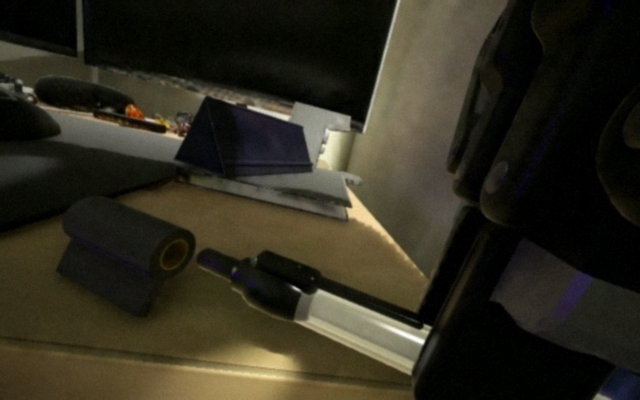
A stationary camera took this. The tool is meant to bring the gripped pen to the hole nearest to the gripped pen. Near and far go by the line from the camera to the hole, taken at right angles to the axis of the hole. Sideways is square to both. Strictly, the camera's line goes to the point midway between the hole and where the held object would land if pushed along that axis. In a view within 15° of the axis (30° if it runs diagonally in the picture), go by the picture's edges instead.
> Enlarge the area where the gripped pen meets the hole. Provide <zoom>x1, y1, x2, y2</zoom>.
<zoom>140, 150, 300, 310</zoom>
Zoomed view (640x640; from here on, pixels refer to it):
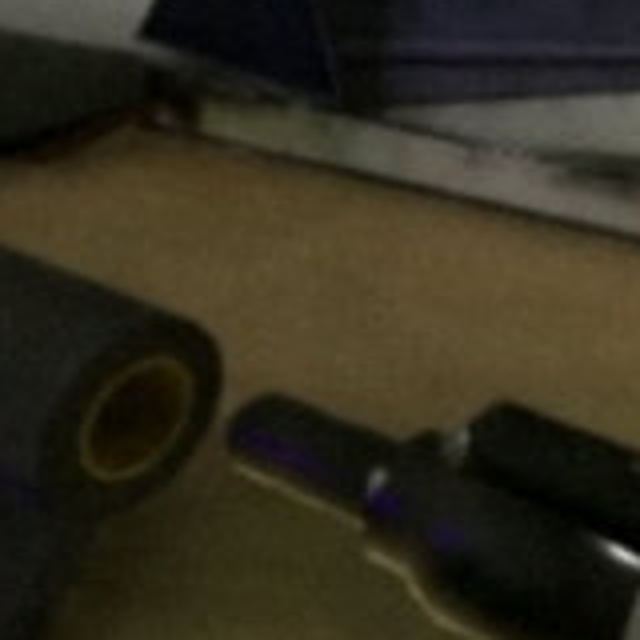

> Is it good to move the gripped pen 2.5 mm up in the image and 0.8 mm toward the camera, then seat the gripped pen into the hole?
Not yet. That move goes the wrong way. Move the gripped pen 2.5 mm down in the image and 0.8 mm toward the camera. Then push it straight in.

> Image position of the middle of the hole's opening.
(139, 418)

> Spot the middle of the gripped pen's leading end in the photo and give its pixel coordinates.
(247, 423)

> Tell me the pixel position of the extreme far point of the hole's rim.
(174, 432)

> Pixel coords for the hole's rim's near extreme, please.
(101, 402)

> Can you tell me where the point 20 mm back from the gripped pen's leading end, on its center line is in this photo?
(482, 526)

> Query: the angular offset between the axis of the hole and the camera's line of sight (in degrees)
50

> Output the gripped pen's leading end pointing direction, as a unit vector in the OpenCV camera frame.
[-0.92, -0.28, 0.27]

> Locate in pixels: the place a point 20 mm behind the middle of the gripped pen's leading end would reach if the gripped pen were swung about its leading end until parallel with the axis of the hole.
(483, 524)

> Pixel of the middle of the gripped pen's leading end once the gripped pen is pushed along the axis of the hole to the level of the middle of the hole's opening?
(167, 389)
